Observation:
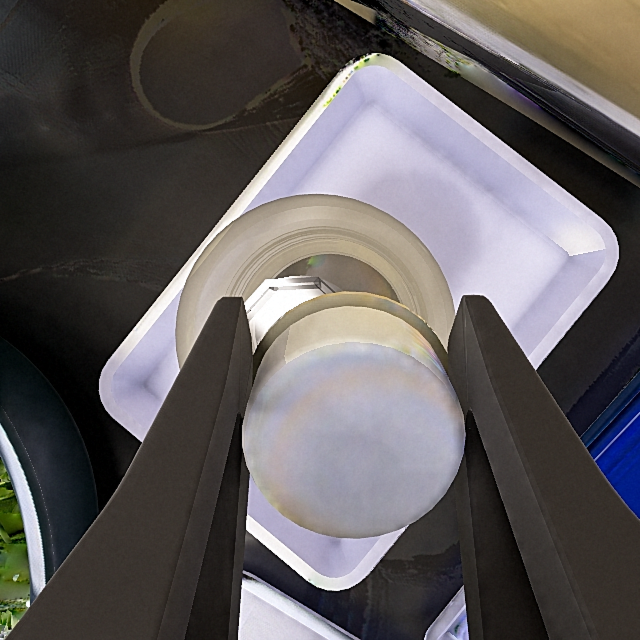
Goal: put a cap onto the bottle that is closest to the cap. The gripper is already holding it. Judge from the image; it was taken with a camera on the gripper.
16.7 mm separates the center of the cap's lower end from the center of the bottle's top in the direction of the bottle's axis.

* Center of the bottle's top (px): (294, 342)
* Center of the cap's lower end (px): (349, 391)
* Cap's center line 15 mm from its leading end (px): (352, 435)
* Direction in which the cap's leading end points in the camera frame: [0.01, -0.28, 0.96]
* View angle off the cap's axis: 23 degrees
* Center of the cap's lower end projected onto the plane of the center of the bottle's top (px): (348, 381)
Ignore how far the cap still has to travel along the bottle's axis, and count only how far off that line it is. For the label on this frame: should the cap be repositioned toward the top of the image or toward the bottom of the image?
Top
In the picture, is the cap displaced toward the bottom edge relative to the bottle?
Yes
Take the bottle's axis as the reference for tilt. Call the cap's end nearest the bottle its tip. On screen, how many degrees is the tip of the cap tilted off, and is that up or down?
17°, up
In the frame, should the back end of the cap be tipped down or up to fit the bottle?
up
